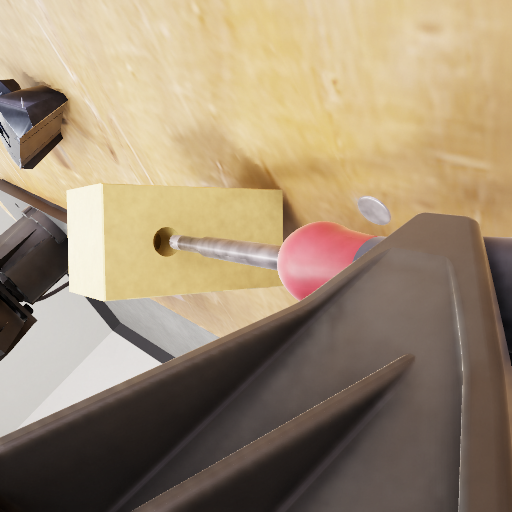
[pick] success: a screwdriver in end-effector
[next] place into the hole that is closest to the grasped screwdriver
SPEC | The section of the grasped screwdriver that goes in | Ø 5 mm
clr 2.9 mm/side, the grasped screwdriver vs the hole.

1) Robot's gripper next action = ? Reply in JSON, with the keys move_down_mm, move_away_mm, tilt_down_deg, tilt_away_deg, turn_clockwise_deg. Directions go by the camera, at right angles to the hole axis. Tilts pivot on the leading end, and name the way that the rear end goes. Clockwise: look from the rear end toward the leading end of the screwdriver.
{"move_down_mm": 0.3, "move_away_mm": 2.7, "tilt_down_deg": -3, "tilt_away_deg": 3, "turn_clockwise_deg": 0}

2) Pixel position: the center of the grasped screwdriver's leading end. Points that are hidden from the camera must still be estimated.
(170, 240)

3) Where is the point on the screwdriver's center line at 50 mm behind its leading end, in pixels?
(244, 252)

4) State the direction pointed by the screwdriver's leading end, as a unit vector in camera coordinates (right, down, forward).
[-0.53, -0.08, 0.85]

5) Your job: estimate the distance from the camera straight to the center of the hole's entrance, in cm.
20.8 cm

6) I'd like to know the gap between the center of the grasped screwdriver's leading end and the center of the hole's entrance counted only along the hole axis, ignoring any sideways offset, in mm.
8.8 mm

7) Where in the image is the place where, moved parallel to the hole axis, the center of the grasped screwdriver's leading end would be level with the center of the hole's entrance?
(159, 240)
